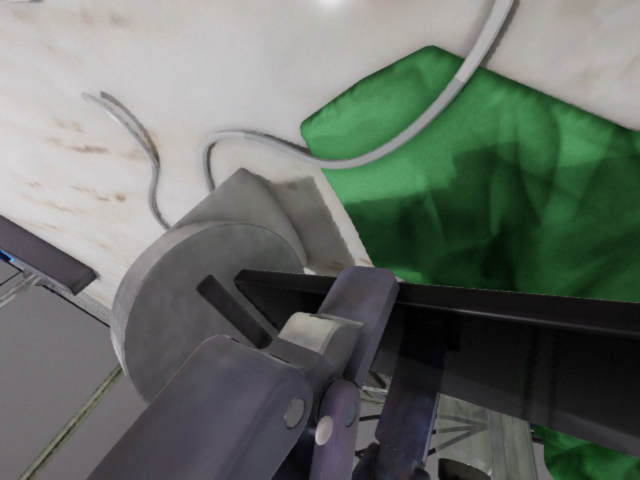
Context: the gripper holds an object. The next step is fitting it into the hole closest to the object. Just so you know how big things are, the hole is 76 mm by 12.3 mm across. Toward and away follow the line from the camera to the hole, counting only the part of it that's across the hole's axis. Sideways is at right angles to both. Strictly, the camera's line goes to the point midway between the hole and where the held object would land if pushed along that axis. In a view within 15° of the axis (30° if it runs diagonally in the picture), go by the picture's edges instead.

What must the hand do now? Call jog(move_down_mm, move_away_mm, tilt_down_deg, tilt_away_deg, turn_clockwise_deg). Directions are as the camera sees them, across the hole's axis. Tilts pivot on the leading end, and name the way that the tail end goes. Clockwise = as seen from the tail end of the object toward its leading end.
jog(11.8, -1.8, 8, -1, 1)
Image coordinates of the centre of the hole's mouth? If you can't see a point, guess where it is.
(239, 317)
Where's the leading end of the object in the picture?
(265, 309)
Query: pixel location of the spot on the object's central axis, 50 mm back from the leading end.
(326, 323)
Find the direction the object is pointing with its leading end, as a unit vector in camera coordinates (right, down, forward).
[-0.79, 0.02, 0.62]
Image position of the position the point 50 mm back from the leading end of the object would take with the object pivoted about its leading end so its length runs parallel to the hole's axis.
(320, 335)
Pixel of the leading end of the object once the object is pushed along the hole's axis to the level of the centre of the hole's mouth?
(250, 302)
